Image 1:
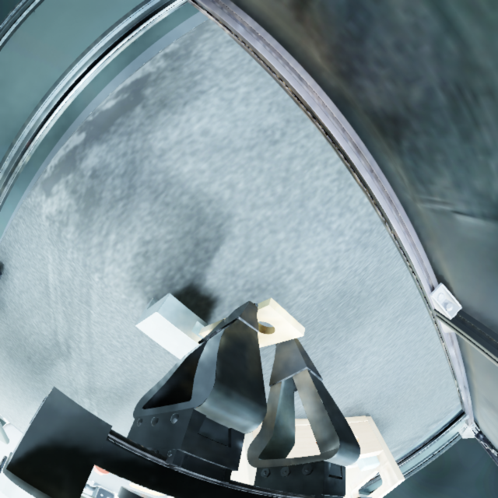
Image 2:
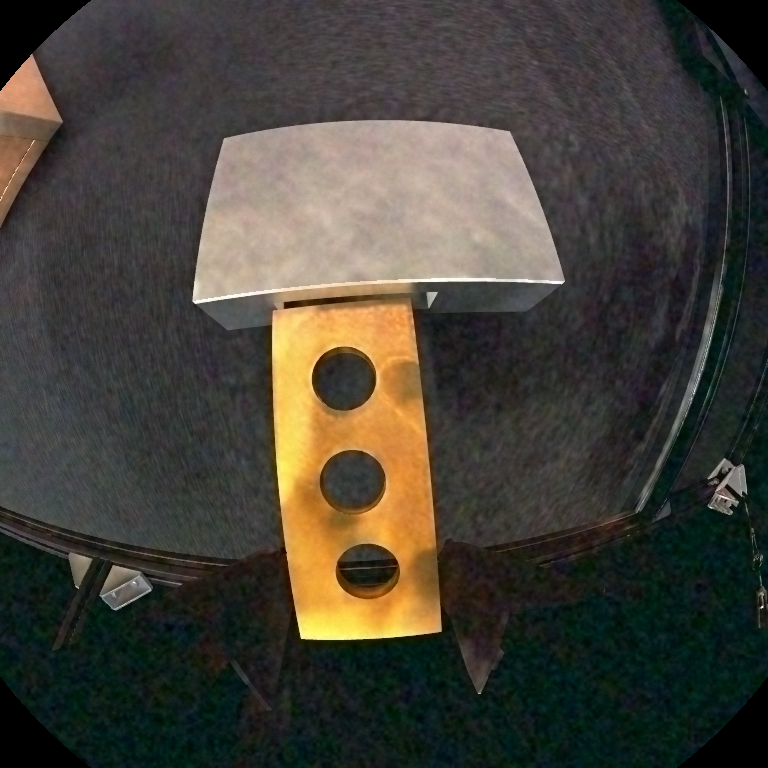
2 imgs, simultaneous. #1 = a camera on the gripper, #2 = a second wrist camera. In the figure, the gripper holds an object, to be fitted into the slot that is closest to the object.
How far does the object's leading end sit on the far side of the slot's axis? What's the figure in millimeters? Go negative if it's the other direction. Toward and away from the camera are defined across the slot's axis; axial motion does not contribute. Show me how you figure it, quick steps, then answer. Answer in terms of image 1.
Image 1: leading end at (214, 341), slot at (211, 339)
Image 2: leading end at (341, 306), slot at (356, 304)
Let g be the gap along the axis, d the offset away from image 1's camera, and s the offset downward in image 1
s ≈ 2.5 mm
In image 1 it looks 1.6 mm out along the axis: 0.56 g + 0.83 d - 0.01 s = 1.6
In image 2 it looks 0.2 mm out along the axis: 0.93 g + 0.28 d - 0.25 s = 0.2
Solving: g = 0.4 mm, d = 1.7 mm
Answer: 1.7

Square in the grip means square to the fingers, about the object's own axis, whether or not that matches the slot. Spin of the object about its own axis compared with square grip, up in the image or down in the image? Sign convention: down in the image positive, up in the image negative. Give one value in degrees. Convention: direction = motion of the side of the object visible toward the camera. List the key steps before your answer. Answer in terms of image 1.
Across its leading end, its midline runs from (200, 330) to (229, 351)
Square in the fingers, that would run from (200, 330) to (229, 352)
So it's rolled about 1° down in the image
Answer: 1

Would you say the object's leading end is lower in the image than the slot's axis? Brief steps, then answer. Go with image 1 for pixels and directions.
Leading end at (214, 341), slot at (211, 339)
Gap along the axis ≈ 0.3 mm
Pushed straight in, it lands at (214, 341)
Its miss has a component of 3.4 px down in the image
Scale that way ≈ 1.36 px/mm
Offset = 3.4 / 1.36 = 2.5 mm
Answer: Yes

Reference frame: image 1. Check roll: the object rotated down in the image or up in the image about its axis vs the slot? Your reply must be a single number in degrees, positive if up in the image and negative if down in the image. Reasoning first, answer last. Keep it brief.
Across its leading end, its midline runs from (200, 330) to (229, 351)
Matched to the slot, that would run from (200, 330) to (229, 352)
So it's rolled about 1° down in the image
Answer: -1
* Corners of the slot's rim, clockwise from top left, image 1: (197, 320), (230, 346), (226, 356), (191, 331)
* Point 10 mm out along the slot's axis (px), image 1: (219, 336)
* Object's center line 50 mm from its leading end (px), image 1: (262, 326)
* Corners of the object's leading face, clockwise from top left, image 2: (272, 308), (410, 297), (407, 306), (279, 316)
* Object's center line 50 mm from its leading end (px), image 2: (360, 549)
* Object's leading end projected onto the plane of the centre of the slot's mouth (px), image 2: (341, 305)
